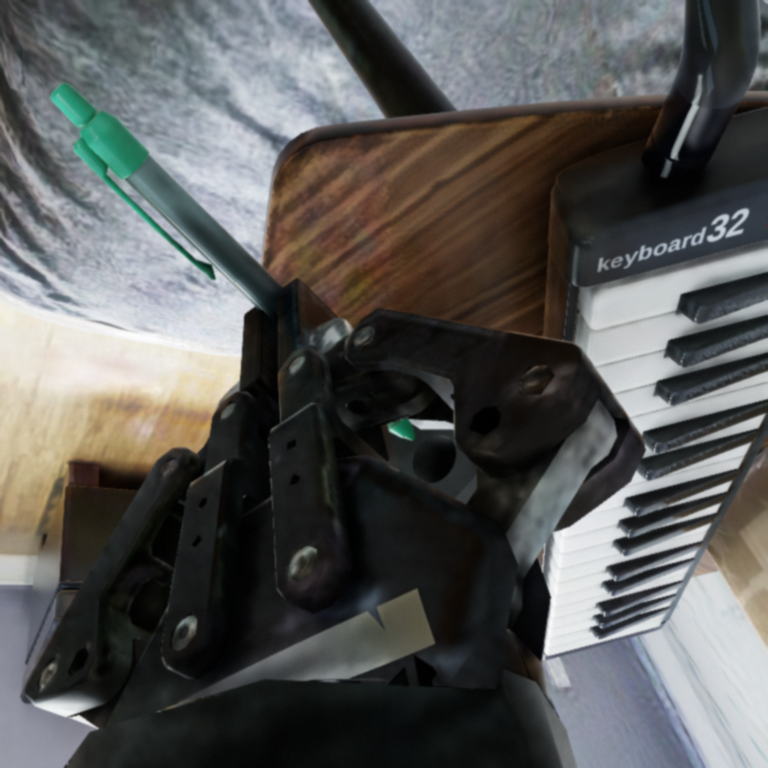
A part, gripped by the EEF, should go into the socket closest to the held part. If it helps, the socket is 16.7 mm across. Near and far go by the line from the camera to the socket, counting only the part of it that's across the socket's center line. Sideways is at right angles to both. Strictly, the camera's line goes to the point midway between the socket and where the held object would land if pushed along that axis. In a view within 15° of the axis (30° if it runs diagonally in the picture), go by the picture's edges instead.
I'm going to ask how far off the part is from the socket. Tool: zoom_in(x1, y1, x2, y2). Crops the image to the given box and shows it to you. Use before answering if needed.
zoom_in(340, 370, 480, 510)
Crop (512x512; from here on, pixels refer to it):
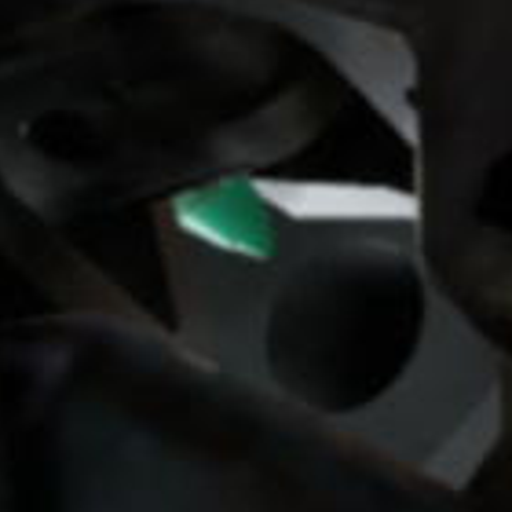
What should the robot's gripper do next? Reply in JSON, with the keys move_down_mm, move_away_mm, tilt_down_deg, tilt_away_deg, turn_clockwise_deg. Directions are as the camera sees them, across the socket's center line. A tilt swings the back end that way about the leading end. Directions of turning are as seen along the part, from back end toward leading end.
{"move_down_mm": 2.0, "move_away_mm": -9.5, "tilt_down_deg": 9, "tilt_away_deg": -10, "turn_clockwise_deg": 0}
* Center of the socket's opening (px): (343, 324)
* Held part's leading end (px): (268, 249)
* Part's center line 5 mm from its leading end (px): (237, 218)
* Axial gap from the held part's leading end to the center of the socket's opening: 3 mm
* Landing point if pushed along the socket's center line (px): (287, 261)
